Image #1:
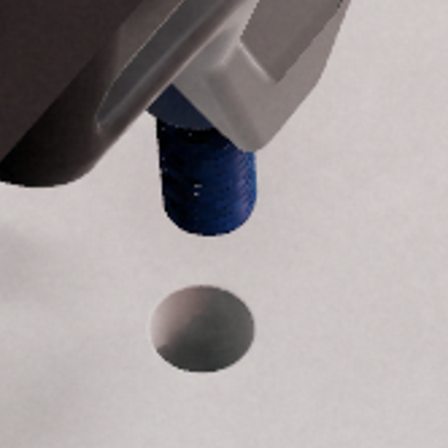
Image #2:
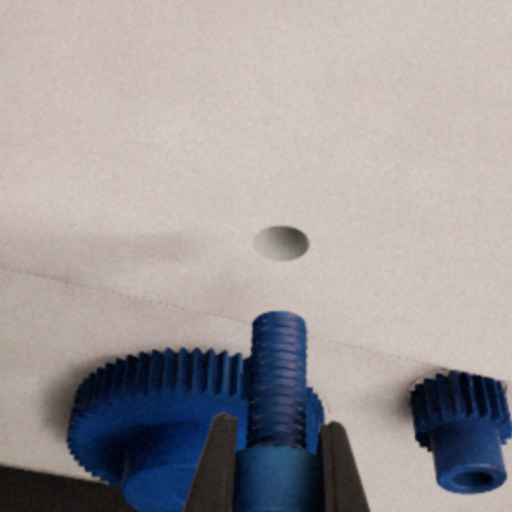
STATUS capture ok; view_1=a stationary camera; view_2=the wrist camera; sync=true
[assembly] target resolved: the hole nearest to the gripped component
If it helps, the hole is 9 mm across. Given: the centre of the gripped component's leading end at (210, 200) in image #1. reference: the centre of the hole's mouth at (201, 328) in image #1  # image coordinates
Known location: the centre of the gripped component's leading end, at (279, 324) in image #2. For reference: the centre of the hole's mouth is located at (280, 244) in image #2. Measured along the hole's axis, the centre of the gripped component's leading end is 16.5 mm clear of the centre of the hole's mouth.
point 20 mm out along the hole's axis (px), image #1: (202, 191)
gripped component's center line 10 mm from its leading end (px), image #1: (205, 135)
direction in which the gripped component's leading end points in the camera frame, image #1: [0.02, 0.58, 0.81]
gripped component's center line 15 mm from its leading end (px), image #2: (276, 425)
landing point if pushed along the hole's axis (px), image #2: (280, 237)
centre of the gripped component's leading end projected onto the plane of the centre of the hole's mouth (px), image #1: (209, 312)

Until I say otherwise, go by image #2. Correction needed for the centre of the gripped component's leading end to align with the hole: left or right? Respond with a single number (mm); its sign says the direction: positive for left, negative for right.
0.0

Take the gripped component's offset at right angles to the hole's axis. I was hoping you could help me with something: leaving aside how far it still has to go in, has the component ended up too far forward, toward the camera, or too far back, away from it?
forward

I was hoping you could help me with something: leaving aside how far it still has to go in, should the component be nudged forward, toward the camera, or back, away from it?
back

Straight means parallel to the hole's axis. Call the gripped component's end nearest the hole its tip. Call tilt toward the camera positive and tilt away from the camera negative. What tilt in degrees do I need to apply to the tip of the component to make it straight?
-4°

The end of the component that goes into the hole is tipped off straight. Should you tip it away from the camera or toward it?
away

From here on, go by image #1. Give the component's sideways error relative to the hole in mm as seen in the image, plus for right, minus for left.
+0.7 mm

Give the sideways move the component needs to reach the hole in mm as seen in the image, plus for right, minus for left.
-0.7 mm
